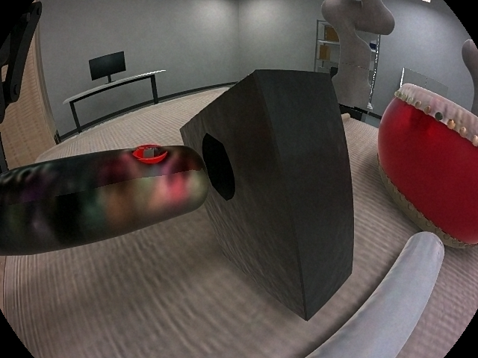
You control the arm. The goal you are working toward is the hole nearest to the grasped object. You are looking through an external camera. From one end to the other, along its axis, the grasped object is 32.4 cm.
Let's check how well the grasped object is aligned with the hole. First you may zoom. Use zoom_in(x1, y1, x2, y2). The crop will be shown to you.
zoom_in(10, 68, 300, 358)
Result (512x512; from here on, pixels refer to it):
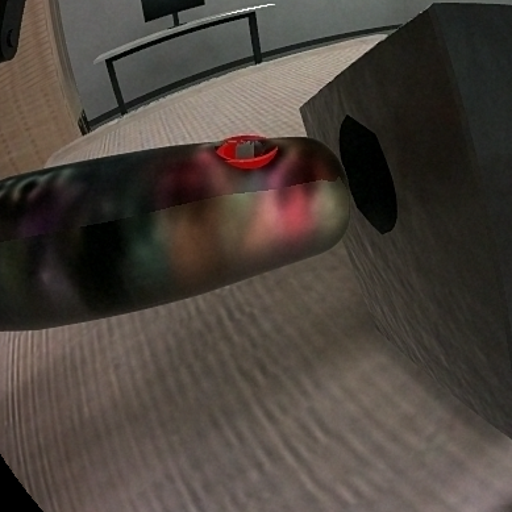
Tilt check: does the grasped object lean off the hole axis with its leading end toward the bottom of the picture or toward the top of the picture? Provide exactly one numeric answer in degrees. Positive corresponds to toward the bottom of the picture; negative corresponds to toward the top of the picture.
6.6
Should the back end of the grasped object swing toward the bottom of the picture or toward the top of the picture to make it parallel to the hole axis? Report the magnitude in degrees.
down, 6.6°
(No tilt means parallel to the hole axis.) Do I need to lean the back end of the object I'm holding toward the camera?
No.
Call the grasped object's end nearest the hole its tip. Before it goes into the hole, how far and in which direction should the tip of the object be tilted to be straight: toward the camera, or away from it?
8.5° toward the camera
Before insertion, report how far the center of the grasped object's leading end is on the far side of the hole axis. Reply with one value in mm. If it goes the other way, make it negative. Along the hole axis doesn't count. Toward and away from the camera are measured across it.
-0.2
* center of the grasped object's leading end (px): [337, 186]
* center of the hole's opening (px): [364, 176]
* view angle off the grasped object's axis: 65.1°
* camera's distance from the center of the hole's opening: 8.1 cm
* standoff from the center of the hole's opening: 7.4 mm
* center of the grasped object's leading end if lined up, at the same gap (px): [337, 186]
